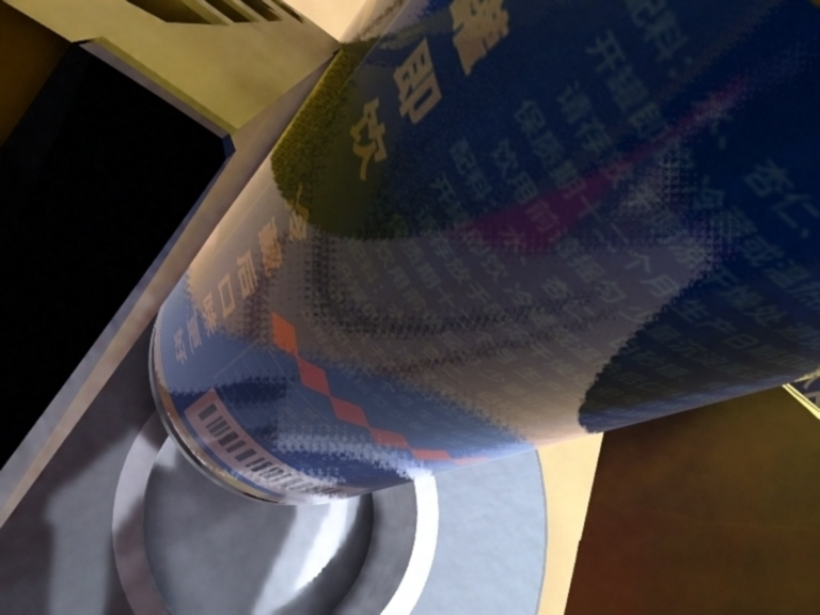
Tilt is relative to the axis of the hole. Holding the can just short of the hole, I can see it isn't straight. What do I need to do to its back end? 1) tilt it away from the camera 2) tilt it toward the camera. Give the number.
2

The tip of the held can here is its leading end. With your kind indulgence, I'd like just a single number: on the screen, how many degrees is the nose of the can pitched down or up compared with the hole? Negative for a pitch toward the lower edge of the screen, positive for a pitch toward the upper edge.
-2°

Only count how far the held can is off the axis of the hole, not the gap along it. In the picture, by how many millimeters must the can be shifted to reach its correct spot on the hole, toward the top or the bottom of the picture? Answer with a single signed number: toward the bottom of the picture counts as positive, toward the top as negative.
+25 mm
